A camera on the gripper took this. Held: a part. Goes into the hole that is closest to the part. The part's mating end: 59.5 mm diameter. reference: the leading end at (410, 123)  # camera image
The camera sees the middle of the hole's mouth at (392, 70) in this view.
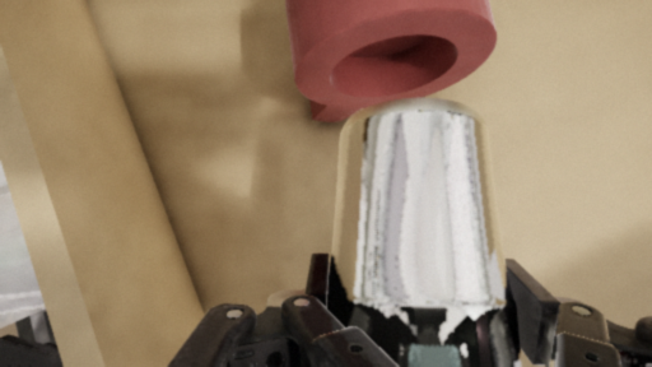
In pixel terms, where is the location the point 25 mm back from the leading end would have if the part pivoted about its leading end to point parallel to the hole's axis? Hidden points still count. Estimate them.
(421, 183)

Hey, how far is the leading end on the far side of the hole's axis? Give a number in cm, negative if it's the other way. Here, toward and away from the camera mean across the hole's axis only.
-2.01

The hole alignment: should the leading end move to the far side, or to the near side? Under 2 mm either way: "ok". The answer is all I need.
far side

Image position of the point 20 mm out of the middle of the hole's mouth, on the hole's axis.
(399, 110)

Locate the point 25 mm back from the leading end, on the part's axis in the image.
(412, 183)

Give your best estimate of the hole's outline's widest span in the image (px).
131 px

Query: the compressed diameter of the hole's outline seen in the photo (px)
55 px

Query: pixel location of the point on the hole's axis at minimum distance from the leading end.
(404, 138)

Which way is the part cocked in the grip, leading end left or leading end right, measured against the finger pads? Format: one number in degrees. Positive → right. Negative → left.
0

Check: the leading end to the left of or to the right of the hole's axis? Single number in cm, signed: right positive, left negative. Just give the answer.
0.38

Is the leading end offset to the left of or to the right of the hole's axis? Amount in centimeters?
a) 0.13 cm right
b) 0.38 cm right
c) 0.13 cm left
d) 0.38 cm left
b

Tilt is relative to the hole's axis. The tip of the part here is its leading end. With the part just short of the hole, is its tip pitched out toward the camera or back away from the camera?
Back away from the camera

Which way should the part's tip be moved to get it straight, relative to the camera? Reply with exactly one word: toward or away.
toward

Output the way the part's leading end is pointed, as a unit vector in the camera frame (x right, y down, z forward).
[0.02, -0.97, 0.23]

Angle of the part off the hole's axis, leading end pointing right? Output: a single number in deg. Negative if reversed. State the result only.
8

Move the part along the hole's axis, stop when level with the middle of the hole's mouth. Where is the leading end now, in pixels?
(397, 48)

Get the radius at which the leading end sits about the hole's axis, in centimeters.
2.04 cm
